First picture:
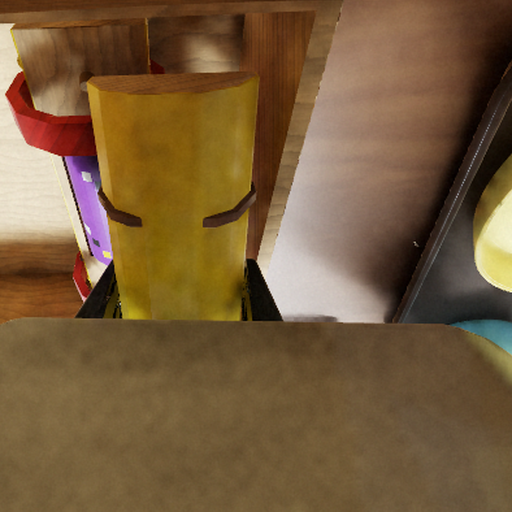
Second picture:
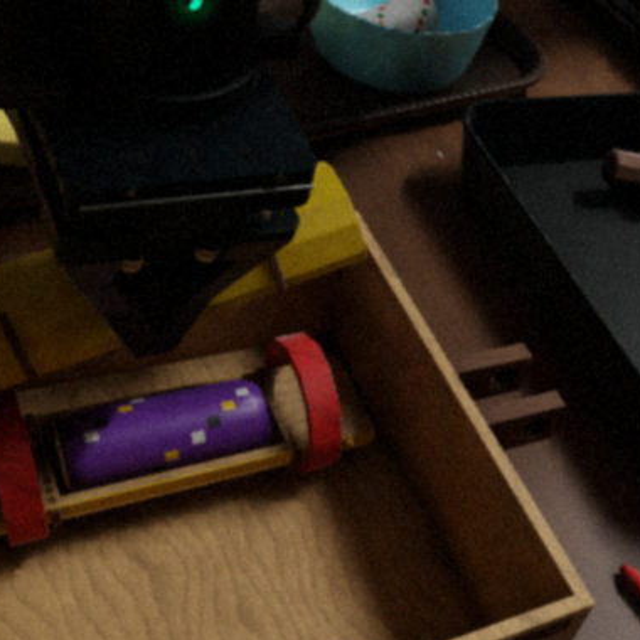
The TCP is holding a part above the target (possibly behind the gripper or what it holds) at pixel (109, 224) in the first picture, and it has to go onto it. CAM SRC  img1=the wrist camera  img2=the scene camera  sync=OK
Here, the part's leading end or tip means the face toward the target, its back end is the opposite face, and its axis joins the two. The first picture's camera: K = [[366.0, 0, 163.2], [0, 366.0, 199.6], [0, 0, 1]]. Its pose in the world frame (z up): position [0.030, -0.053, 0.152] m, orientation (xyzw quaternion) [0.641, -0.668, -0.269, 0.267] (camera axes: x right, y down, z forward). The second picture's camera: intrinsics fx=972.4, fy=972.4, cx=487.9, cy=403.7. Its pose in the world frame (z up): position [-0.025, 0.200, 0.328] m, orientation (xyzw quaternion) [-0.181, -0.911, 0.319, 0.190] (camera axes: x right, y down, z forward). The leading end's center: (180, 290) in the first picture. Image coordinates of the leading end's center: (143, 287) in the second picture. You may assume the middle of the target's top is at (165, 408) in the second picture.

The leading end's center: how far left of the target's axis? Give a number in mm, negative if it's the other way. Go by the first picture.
-28
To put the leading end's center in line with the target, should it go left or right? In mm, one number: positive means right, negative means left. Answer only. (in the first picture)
-28
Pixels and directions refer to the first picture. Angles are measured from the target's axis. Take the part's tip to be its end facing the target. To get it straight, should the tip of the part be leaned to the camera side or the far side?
Lean it 14° to the camera side.
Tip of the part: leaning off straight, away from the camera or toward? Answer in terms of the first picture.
Away
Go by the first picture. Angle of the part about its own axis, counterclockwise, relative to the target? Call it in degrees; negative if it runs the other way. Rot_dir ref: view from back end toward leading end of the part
1
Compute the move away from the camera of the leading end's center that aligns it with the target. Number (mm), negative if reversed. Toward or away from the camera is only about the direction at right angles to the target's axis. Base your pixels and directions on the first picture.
2
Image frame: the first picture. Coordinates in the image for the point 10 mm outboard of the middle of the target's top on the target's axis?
(106, 243)
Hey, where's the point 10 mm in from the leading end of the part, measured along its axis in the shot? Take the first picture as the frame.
(178, 312)
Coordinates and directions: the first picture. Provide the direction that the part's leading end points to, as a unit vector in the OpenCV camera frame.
[0.08, -0.51, 0.86]
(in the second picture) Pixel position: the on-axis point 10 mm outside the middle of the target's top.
(164, 390)
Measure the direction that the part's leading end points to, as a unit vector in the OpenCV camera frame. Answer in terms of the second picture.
[-0.05, 0.51, 0.86]
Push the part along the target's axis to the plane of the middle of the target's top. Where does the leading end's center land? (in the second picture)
(145, 351)
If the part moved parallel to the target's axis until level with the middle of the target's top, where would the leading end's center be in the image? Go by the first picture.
(176, 223)
